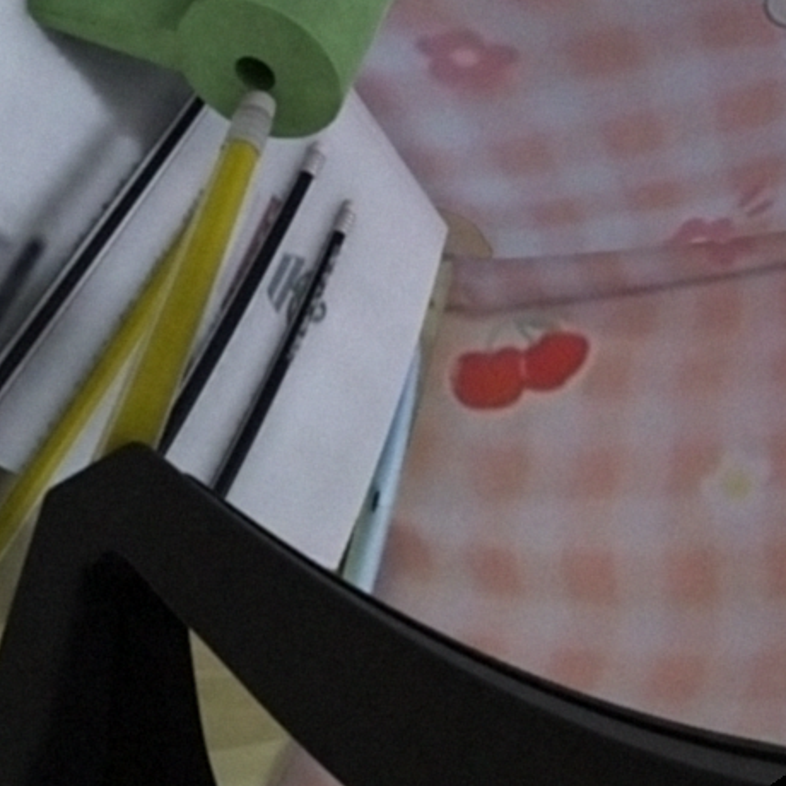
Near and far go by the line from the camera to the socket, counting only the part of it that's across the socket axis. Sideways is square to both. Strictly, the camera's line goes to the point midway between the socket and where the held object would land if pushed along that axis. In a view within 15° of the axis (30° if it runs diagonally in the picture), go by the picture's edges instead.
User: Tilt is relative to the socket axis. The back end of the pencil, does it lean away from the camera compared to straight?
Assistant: No
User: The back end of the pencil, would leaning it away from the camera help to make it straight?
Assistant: Yes
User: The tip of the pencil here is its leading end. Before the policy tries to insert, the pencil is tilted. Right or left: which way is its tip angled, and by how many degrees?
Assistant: Left, 7 degrees
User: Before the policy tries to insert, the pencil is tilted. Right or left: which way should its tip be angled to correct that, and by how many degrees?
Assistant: Right, 7 degrees
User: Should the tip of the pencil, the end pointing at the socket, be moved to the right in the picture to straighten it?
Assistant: Yes
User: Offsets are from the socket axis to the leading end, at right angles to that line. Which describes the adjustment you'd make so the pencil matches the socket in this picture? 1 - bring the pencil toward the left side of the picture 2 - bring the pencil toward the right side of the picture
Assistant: 1
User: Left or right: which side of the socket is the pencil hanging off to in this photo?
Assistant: right
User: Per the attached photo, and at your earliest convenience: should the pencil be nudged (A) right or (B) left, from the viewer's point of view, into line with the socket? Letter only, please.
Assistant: B
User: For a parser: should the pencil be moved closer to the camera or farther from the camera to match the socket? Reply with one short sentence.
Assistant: It should be moved closer to the camera.
